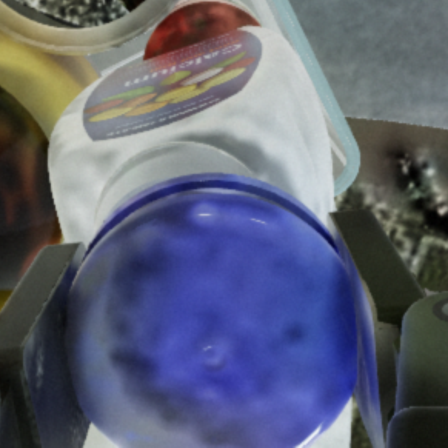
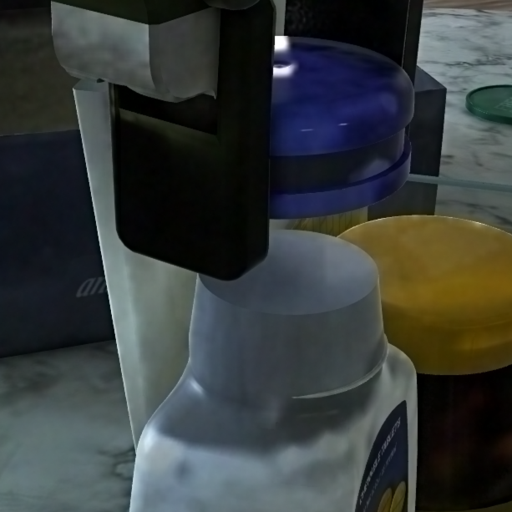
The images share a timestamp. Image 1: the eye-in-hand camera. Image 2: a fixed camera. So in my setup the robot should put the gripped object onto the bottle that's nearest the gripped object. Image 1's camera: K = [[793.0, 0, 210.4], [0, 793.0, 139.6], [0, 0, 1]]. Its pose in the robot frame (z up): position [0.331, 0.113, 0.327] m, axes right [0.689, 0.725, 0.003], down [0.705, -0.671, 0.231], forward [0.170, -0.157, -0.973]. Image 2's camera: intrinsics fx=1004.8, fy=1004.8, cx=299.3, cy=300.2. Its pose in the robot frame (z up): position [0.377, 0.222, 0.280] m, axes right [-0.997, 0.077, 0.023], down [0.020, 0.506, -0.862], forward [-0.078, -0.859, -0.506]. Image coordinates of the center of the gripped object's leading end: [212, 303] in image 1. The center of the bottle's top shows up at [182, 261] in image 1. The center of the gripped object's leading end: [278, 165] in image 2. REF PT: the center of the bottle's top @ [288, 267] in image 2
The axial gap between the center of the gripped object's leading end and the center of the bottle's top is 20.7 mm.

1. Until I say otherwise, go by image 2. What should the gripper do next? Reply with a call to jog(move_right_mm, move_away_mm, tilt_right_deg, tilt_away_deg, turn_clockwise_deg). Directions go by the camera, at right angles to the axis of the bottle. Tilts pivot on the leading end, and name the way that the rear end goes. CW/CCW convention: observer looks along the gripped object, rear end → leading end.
jog(1.8, 5.2, 1, -1, 0)

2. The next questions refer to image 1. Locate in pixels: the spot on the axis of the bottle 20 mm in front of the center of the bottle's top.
[177, 313]

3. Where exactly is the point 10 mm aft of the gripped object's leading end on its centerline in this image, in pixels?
[212, 336]

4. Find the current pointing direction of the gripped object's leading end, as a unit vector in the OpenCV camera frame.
[0.00, -0.25, 0.97]

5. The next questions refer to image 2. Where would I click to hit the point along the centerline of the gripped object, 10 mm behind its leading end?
[278, 101]

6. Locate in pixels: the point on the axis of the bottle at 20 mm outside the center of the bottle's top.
[290, 156]

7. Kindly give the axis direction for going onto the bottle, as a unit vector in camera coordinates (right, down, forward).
[-0.02, 0.86, 0.51]

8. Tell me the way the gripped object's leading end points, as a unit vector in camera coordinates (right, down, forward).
[-0.01, 0.87, 0.49]

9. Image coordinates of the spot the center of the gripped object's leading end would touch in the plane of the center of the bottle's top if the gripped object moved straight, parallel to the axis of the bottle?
[277, 282]

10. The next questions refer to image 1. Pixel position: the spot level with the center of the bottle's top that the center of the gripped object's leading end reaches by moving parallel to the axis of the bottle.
[212, 251]

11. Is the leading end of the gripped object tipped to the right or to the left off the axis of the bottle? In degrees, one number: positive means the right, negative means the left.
0

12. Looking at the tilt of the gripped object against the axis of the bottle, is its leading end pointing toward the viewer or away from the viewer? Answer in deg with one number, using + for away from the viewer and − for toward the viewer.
-1

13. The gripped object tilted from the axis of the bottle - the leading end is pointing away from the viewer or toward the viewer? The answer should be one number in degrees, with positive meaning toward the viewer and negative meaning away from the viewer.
+1
